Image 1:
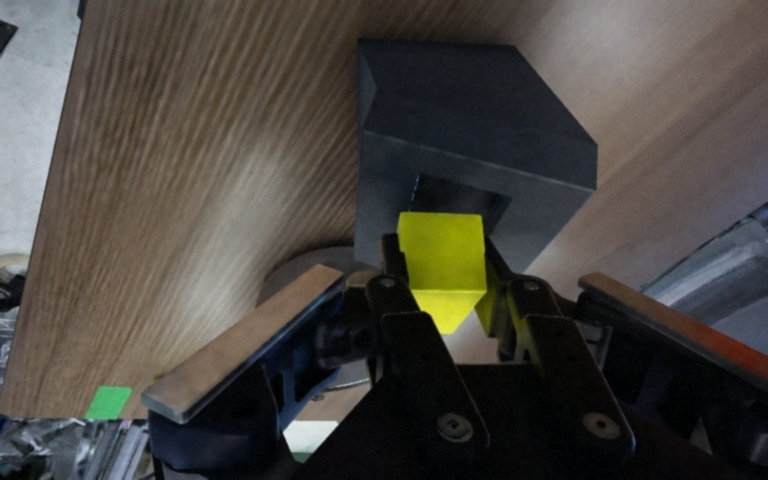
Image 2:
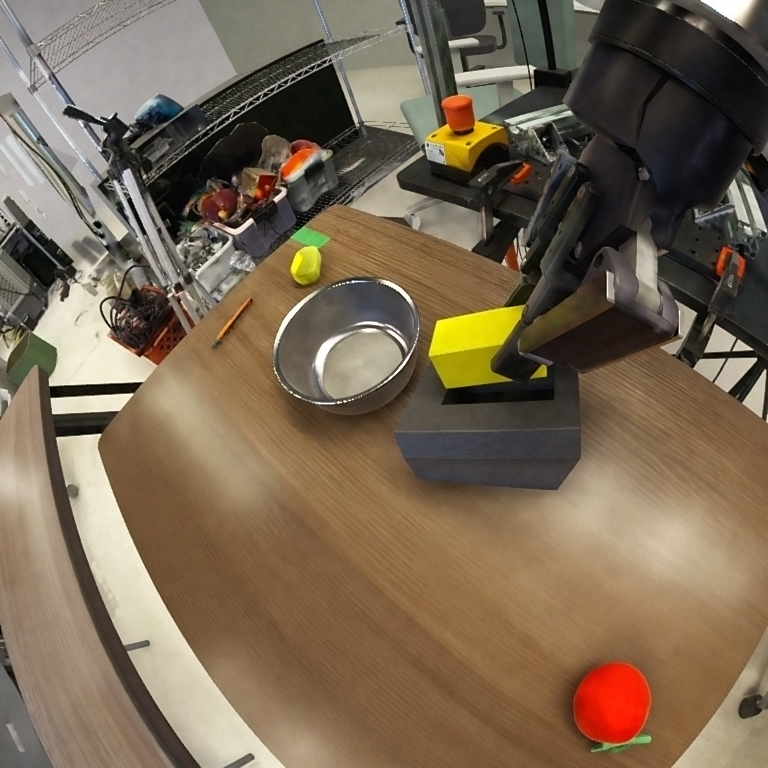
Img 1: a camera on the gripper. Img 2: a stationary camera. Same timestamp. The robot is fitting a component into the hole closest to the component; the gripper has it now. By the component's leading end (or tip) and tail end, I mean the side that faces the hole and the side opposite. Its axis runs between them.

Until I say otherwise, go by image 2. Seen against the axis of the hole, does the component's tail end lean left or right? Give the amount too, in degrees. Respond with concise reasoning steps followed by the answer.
Leading end at (496, 364)
20 mm back along its center line: (487, 340)
If it were straight, that would be at (490, 334)
The difference has a component of 3.9 px left
At about 1.78 px/mm, that's 3.9 / 1.78 = 2.2 mm
Its tail end leans asin(2.2 / 20) = 6° that way, so its leading end points right
Answer: left, 6°
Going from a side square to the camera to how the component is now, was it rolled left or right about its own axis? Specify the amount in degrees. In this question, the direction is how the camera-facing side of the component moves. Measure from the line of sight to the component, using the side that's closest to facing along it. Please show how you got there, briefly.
Across its leading end, its midline runs from (449, 371) to (546, 358)
Square to the camera, that would run from (450, 382) to (543, 346)
So it's rolled about 18° left
Answer: left, 18°
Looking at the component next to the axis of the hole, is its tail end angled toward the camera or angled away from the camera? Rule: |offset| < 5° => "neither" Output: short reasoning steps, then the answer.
If it were straight, the component would be seen about 59° from end-on
It's seen about 46° from end-on
Its tail end leans 59 - 46 = 13° toward the camera, so its leading end points away from the camera
Answer: toward
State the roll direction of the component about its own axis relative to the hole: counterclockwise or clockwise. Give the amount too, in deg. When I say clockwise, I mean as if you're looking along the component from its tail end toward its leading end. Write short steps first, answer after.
Across its leading end, its midline runs from (449, 371) to (546, 358)
Matched to the hole, that would run from (450, 370) to (546, 358)
So it's rolled about 1° counterclockwise
Answer: counterclockwise, 1°
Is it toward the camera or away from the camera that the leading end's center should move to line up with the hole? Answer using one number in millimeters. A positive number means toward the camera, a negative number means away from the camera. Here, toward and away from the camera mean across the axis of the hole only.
5.9
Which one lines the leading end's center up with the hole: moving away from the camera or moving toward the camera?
toward
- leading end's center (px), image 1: (428, 246)
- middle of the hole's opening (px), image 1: (447, 229)
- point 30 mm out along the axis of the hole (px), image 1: (433, 293)
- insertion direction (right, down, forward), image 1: [0.25, -0.84, 0.48]
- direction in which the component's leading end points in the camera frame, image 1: [0.00, -0.90, 0.43]
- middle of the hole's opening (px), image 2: (499, 384)
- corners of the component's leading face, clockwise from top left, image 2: (453, 354), (545, 340), (547, 377), (446, 389)
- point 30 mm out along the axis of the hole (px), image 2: (490, 339)
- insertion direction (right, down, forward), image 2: [0.33, 0.82, 0.48]
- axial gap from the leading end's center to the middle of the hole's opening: 9.9 mm
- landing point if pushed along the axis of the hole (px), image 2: (499, 378)
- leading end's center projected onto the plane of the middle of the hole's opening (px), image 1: (433, 226)
